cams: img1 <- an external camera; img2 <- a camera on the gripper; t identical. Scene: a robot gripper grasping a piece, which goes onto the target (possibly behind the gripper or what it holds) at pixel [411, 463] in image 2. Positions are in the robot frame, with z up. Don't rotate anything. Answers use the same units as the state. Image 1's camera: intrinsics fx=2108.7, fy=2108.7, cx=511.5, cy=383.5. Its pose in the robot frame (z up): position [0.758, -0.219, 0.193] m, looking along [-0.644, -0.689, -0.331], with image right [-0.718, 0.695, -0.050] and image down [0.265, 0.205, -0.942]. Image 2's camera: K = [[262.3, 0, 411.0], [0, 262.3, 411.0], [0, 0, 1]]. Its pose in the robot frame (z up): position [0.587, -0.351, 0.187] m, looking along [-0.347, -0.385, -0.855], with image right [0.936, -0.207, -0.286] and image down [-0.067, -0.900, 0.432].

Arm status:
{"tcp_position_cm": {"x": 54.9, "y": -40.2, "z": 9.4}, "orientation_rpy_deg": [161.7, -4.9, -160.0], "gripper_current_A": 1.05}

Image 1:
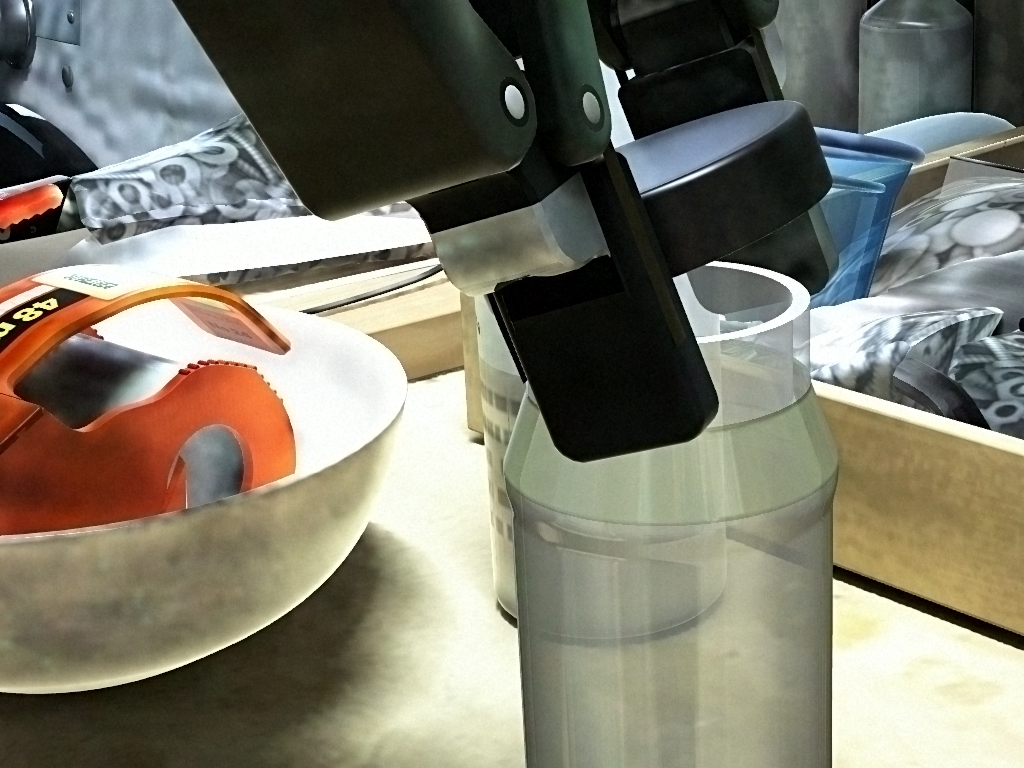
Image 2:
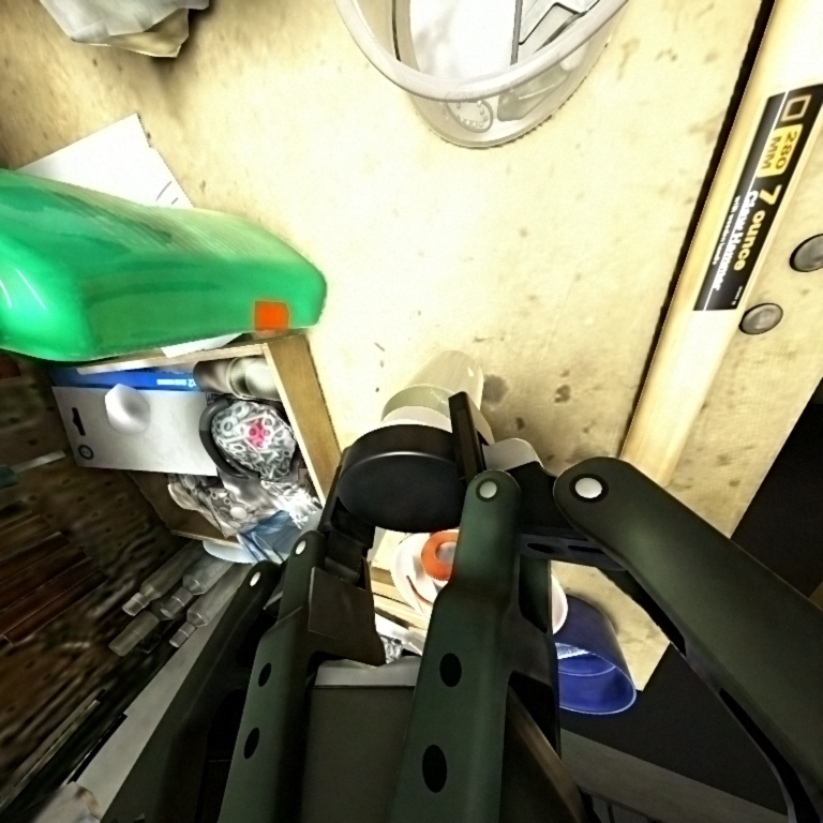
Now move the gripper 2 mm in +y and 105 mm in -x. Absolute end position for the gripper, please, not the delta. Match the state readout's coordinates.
{"x": 44.4, "y": -40.0, "z": 9.4}
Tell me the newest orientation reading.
[161.7, -4.9, -160.0]
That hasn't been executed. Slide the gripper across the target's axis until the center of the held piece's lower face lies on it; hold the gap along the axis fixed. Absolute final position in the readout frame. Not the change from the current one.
{"x": 54.5, "y": -40.5, "z": 9.4}
